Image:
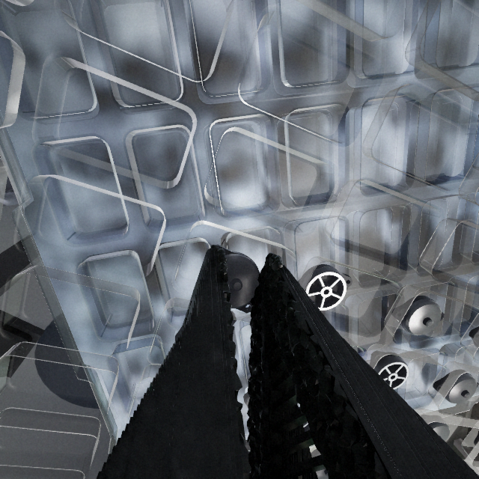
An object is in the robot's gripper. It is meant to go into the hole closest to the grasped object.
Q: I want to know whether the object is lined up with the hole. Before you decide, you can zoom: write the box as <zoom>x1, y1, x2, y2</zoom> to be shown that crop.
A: <zoom>120, 180, 340, 400</zoom>
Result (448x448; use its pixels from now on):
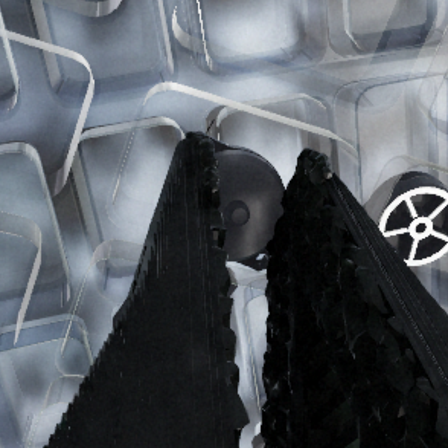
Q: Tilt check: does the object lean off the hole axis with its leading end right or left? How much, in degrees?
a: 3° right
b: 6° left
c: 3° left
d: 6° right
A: b
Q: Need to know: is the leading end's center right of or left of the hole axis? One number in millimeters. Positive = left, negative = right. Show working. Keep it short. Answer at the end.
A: Leading end at [228, 200], hole at [240, 185]
Gap along the axis ≈ 4.5 mm
Pushed straight in, it lands at [224, 188]
Its miss has a component of 16.1 px left
Scale that way ≈ 5.61 px/mm
Offset = 16.1 / 5.61 = 2.9 mm
Answer: 2.9
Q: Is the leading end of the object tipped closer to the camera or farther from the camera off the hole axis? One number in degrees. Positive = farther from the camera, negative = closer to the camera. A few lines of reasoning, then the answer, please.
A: If it were straight, the object would be seen about 28° from end-on
It's seen about 20° from end-on
Its back end leans 28 - 20 = 8° closer to the camera, so its leading end points farther from the camera
Answer: 8
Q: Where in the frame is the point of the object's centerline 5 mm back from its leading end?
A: [234, 208]
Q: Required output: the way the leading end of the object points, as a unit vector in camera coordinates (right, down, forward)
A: [-0.23, -0.16, 0.96]
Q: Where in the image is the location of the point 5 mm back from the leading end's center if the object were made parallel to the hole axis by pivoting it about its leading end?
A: [232, 213]
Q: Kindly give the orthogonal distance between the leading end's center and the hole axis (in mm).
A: 2.9
